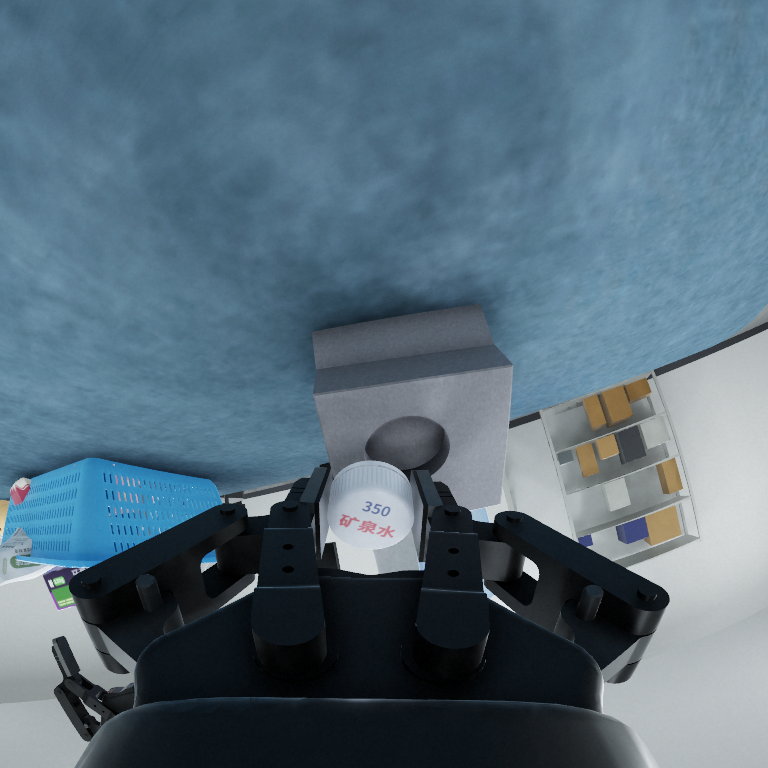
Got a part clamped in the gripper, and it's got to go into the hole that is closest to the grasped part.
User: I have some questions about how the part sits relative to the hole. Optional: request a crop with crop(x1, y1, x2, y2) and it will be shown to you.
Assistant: crop(300, 320, 550, 570)
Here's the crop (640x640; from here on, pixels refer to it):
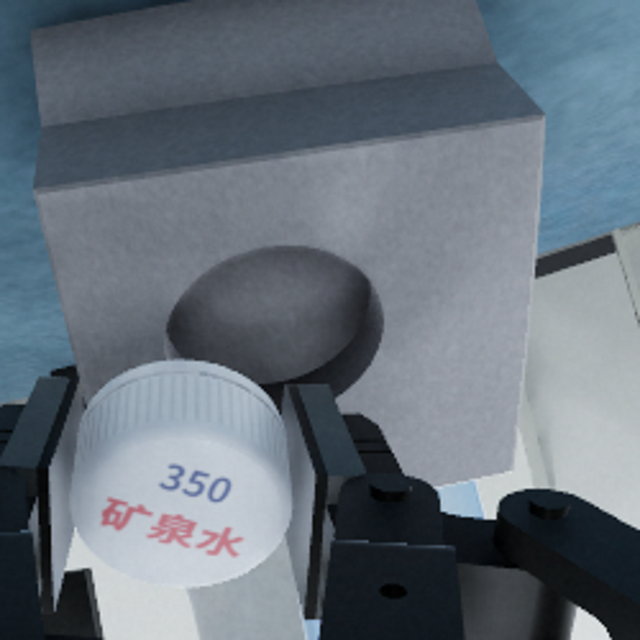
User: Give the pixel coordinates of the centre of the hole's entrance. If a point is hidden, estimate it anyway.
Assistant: (275, 338)
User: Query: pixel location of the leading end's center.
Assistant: (181, 445)
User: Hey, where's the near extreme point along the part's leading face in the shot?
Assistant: (164, 359)
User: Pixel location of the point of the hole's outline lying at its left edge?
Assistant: (166, 357)
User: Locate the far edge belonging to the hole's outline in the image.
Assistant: (286, 417)
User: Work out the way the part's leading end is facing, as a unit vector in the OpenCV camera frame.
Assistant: [-0.02, -0.36, 0.93]
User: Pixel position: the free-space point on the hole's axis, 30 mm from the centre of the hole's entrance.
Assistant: (306, 460)
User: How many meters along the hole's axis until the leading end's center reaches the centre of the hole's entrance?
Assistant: 0.0204 m
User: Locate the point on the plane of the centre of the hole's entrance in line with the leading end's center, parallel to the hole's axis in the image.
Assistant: (173, 364)
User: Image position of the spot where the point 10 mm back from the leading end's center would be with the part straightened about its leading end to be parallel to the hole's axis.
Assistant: (186, 490)
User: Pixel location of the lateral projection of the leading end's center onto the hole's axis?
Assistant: (295, 417)
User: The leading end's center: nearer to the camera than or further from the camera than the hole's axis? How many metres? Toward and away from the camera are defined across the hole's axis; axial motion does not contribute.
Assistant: 0.0018 m further
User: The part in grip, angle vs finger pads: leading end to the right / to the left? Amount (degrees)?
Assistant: 0°
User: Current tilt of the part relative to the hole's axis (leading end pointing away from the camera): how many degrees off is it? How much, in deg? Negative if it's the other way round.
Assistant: 8
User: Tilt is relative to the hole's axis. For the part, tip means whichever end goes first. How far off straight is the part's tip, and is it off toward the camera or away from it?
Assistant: 8°, away from the camera
